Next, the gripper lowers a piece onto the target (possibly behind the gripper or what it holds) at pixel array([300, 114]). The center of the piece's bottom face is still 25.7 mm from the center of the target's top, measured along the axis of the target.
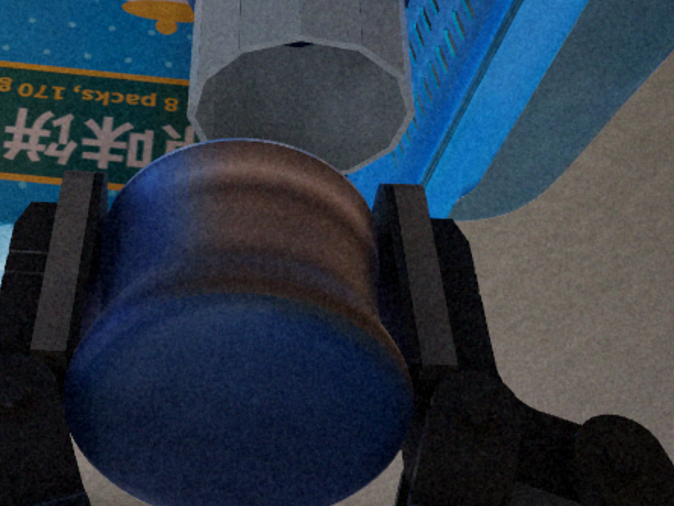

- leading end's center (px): (239, 252)
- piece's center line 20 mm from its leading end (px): (238, 336)
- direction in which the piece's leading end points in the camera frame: [0.04, -0.60, 0.80]
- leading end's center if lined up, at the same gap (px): (302, 235)
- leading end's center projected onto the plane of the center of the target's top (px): (242, 134)
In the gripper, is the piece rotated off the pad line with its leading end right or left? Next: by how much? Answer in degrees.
2 degrees right
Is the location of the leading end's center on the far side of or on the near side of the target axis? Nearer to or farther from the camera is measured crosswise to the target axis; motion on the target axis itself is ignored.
far side
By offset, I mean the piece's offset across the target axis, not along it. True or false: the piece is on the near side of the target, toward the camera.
False
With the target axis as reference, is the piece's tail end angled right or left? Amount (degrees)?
1 degree right
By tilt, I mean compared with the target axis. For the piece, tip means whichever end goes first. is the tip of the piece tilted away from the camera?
yes
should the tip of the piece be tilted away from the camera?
no
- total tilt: 18 degrees
